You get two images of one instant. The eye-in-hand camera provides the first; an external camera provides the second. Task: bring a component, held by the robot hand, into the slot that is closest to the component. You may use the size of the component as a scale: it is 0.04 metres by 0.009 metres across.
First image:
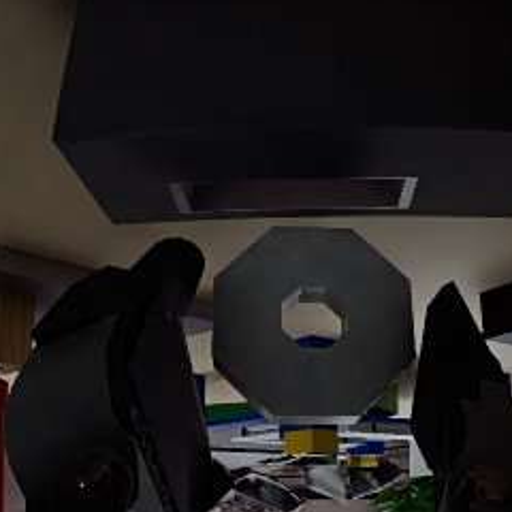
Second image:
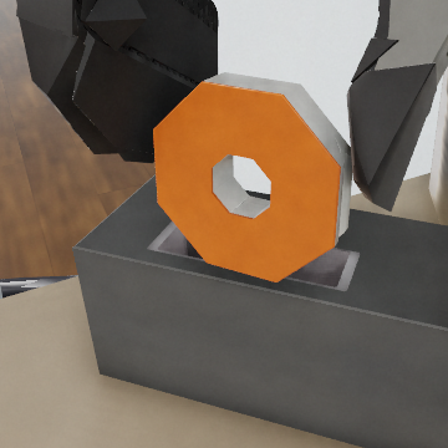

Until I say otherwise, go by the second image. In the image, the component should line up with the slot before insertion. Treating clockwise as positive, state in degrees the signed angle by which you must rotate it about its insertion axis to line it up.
-5°

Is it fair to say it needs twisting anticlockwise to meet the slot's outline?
Yes

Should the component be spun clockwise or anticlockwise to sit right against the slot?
anticlockwise

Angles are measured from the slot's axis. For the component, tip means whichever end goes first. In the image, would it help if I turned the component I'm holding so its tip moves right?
Yes

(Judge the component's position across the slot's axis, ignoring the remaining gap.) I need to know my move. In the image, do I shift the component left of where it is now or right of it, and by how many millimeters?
Right of it, 0.9 mm

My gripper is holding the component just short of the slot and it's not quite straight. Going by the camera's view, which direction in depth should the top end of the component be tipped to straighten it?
Toward the camera

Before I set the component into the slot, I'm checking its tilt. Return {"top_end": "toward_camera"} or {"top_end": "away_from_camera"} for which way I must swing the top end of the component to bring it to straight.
{"top_end": "toward_camera"}

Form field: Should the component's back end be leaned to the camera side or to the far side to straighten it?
The back end should be leaned 5° to the camera side.

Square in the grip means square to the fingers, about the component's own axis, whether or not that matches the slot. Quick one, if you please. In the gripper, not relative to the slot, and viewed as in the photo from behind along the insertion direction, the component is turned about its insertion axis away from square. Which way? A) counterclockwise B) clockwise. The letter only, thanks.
B

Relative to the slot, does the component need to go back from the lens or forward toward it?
Back from the lens, 10.8 mm.

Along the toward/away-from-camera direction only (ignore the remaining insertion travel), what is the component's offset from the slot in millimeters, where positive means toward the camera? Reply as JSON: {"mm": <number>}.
{"mm": 10.8}
